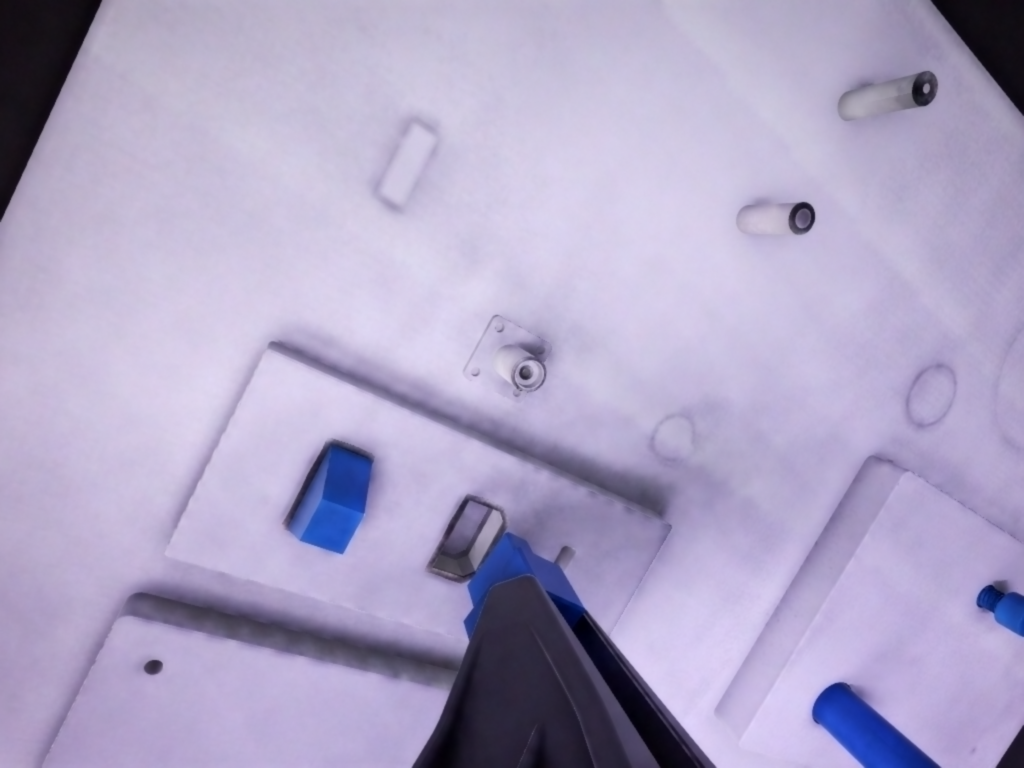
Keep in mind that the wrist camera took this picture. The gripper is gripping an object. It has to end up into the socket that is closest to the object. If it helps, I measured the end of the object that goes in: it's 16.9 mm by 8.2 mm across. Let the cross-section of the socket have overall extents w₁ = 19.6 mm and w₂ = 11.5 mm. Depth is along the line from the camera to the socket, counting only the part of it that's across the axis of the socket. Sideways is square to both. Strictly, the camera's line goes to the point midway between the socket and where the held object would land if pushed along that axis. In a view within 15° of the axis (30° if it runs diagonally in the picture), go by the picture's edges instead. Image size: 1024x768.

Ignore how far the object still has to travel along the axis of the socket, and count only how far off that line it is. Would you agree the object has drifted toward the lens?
No

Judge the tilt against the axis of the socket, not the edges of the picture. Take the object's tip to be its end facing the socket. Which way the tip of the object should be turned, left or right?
It should be turned to the left.

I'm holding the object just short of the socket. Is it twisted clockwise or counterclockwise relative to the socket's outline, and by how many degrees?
Clockwise, 5 degrees.

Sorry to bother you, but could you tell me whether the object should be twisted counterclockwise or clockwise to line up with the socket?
Counterclockwise

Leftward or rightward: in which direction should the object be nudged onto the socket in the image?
Leftward

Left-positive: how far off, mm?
-3.5 mm

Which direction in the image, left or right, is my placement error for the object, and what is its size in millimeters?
Right, 3.5 mm
